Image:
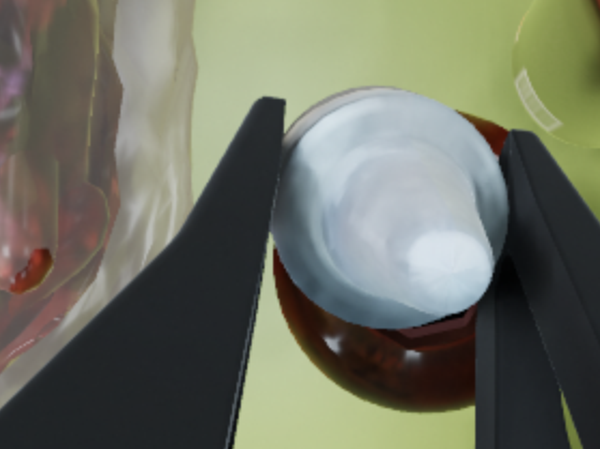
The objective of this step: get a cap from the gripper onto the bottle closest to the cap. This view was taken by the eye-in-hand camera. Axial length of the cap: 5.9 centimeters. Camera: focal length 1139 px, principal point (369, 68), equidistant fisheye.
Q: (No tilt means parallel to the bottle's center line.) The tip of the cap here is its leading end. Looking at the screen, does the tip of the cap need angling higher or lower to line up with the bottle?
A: Lower

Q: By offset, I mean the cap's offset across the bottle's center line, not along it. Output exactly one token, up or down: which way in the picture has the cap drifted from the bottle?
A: up

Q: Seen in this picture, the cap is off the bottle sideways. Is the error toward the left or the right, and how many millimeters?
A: Toward the left, 6.2 mm

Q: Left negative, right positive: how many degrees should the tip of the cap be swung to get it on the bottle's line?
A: 9.5°
